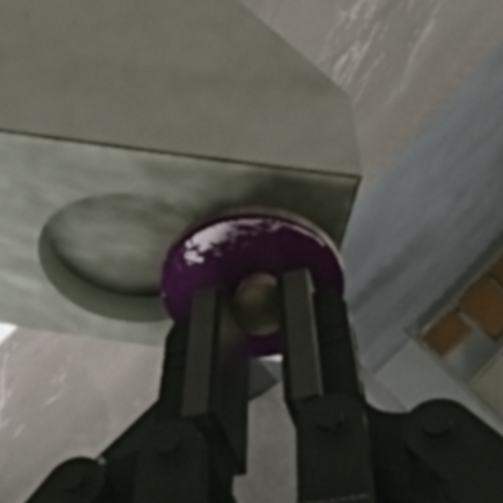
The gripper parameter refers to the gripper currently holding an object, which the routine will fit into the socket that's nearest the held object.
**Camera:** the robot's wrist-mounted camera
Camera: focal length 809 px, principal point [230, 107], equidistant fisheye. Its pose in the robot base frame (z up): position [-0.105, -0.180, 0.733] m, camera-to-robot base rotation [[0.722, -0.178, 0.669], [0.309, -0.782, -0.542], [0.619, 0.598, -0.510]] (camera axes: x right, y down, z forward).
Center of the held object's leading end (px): [252, 281]
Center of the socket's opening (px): [127, 262]
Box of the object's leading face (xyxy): [162, 205, 343, 348]
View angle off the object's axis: 37 degrees
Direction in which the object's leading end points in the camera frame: [0.05, -0.42, 0.91]
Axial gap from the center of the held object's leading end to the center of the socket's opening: 0.004 m
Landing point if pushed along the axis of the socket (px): [252, 270]
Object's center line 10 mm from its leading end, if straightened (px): [252, 314]

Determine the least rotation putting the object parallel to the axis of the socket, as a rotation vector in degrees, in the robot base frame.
[6, 4, 6]

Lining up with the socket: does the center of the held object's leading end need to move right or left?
Left

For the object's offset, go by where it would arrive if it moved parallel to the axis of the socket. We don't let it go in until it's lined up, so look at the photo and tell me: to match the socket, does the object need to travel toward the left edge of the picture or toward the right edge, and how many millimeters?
Toward the left edge, 29 mm

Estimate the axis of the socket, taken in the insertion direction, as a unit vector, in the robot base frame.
[0.68, 0.00, -0.74]

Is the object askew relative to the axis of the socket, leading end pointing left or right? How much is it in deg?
2 degrees right

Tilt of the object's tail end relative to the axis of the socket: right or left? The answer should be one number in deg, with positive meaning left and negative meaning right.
2

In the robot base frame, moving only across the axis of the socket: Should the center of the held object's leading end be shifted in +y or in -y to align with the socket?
-y

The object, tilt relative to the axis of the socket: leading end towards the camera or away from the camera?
Away

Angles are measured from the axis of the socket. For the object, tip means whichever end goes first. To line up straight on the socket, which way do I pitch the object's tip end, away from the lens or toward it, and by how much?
Toward the lens, 9°
